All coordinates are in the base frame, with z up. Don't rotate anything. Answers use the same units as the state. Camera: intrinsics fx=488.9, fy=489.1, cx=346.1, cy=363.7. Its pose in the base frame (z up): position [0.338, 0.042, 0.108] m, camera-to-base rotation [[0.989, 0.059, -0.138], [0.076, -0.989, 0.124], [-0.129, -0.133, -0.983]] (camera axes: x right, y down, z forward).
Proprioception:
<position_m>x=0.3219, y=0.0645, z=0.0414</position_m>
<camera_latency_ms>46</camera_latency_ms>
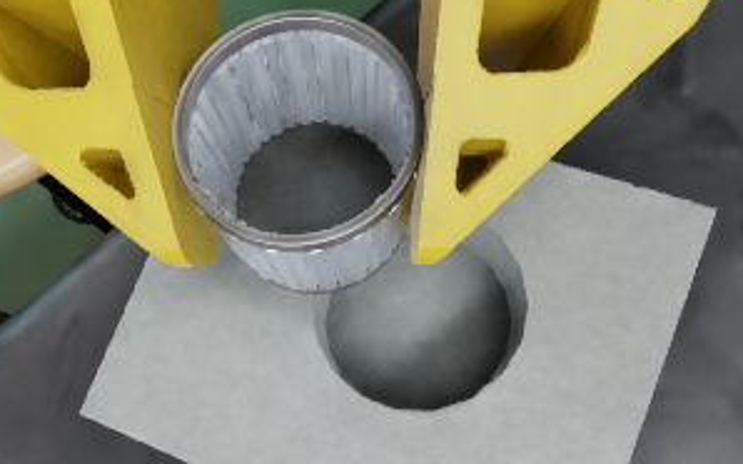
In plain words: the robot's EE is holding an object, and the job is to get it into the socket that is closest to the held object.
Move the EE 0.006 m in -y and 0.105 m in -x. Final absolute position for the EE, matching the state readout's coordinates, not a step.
x=0.2169, y=0.0585, z=0.0414
